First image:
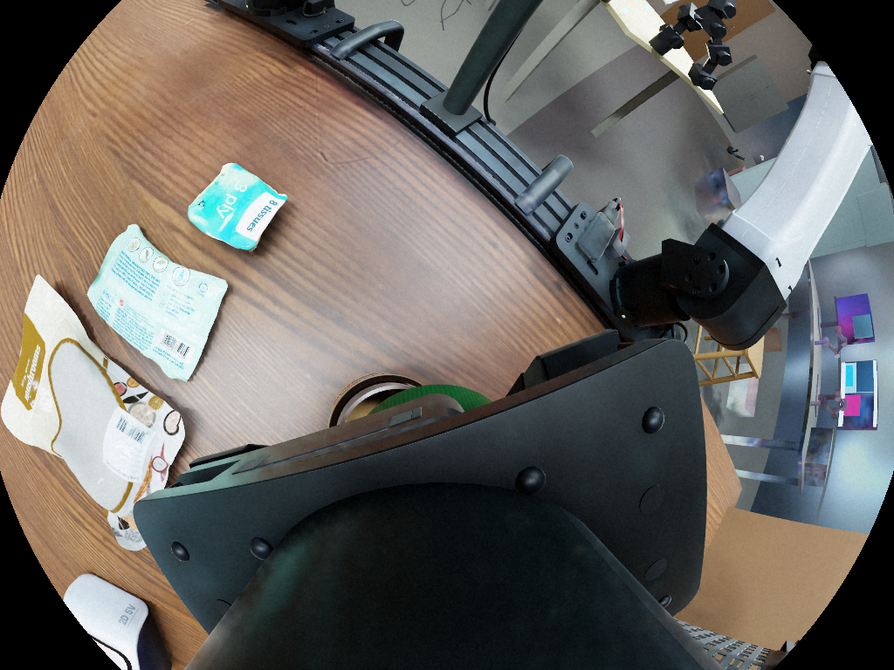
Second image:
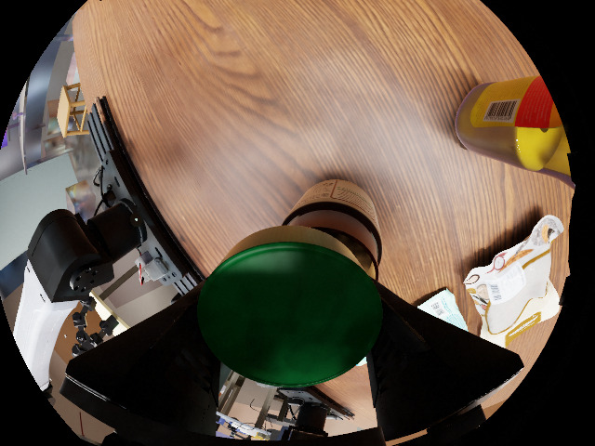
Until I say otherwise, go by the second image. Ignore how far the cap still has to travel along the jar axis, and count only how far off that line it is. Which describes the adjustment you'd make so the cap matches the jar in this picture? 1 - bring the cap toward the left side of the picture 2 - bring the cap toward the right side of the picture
2
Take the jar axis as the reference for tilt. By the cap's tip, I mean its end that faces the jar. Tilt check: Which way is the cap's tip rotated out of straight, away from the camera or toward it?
The tip is rotated 19° away from the camera.
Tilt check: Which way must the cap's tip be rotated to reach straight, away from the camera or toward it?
The tip must be rotated 19° toward the camera.
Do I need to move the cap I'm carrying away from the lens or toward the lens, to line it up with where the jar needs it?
I need to move it away from the lens.
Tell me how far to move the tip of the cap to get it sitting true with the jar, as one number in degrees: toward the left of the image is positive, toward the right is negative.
-12°
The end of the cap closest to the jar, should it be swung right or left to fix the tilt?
It should be swung right.
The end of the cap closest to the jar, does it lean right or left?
It leans left.
